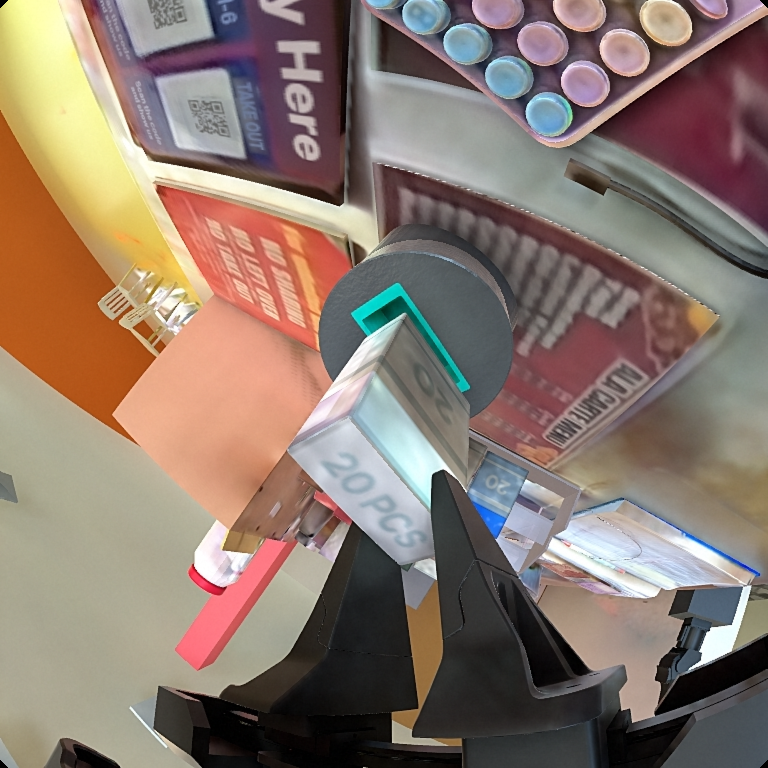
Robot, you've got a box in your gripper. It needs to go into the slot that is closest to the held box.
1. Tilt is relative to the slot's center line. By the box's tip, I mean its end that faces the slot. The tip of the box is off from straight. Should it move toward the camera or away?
toward
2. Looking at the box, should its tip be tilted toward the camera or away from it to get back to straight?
toward
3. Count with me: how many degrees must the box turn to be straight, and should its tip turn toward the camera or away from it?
4 degrees, toward the camera.
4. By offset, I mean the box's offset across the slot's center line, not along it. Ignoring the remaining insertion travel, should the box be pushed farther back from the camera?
Yes.
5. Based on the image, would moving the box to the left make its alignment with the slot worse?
No
